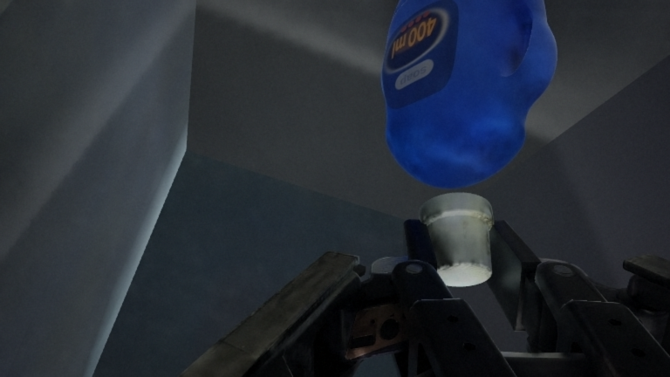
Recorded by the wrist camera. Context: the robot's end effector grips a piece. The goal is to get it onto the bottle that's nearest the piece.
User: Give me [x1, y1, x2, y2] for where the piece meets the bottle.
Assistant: [380, 160, 540, 320]
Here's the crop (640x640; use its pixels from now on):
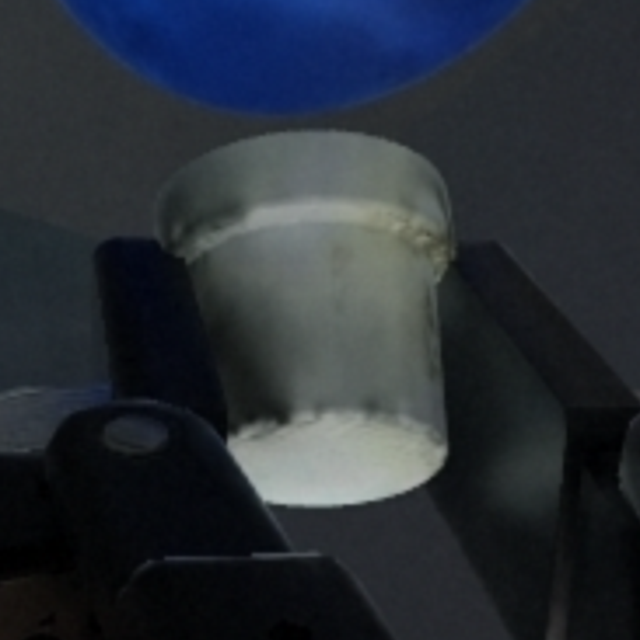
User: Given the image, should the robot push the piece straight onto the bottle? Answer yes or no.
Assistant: No. Tilt the piece's back end 7° to the left, pivoting on its leading end. Then slide it straight on.
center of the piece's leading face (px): [297, 205]
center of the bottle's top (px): [303, 75]
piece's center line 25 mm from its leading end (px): [325, 466]
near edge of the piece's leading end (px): [299, 127]
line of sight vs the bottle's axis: 57°
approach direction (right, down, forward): [0.16, -0.85, 0.50]
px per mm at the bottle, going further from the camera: 5.8
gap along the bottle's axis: 13.7 mm
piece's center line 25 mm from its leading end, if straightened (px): [288, 469]
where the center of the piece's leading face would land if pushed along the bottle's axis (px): [301, 77]
